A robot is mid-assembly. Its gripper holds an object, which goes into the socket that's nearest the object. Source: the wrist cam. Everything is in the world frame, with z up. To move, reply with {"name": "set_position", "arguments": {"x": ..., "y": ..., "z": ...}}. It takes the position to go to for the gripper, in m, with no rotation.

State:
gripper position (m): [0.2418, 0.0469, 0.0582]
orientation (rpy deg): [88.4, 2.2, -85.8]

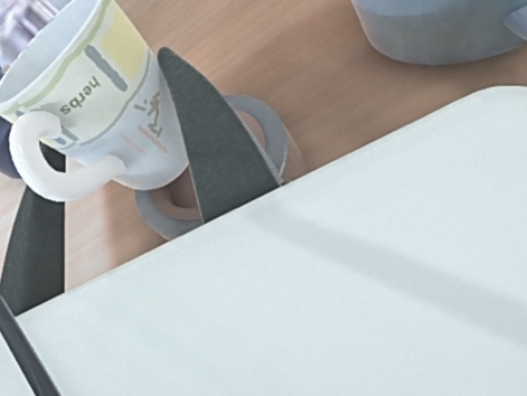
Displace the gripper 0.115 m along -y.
{"name": "set_position", "arguments": {"x": 0.2418, "y": -0.0681, "z": 0.0582}}
